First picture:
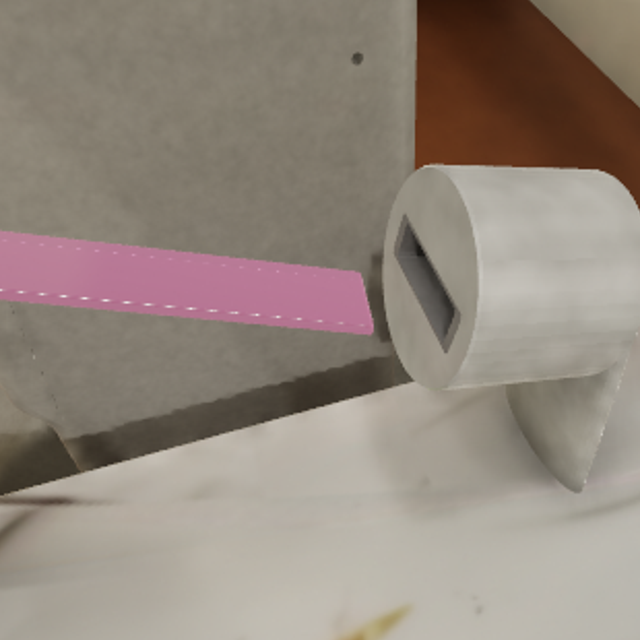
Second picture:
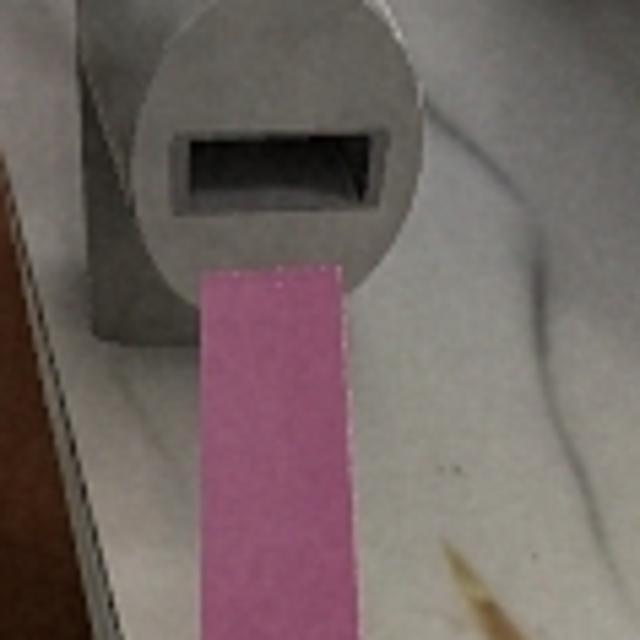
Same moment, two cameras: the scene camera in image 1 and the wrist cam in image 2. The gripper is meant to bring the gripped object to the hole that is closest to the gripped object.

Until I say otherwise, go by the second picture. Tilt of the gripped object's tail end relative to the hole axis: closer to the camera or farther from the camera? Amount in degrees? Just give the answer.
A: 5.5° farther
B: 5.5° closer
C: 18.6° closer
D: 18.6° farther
B

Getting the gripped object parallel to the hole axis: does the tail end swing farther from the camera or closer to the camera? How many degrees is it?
Farther, 5.5°

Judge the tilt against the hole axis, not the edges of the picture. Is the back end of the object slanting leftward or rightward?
It slants leftward.

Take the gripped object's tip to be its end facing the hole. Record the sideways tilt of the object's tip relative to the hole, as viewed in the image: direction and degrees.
Right, 12.2°

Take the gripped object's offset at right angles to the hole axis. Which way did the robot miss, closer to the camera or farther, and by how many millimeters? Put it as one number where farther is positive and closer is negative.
+5.1 mm

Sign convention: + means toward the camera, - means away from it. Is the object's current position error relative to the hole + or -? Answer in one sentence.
The error is -.

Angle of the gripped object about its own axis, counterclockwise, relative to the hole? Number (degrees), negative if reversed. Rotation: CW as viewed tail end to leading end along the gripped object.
8.3

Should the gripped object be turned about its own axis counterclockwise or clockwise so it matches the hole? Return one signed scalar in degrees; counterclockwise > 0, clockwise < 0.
-8.3

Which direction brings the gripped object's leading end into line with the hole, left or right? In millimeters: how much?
Right, 5.9 mm

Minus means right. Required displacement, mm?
-5.9 mm
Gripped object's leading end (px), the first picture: (367, 302)
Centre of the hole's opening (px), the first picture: (424, 281)
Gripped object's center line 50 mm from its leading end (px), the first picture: (87, 272)
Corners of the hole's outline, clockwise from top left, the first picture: (407, 221), (456, 310), (442, 344), (397, 256)
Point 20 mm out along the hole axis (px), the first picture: (322, 285)
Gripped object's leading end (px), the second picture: (270, 275)
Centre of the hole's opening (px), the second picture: (279, 172)
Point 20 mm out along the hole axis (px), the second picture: (318, 272)
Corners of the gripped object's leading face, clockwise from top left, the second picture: (199, 270), (340, 263), (341, 280), (201, 286)
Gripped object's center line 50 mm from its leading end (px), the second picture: (278, 550)
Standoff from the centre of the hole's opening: 8.9 mm
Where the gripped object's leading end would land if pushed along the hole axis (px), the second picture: (255, 232)
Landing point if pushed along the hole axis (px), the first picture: (409, 300)
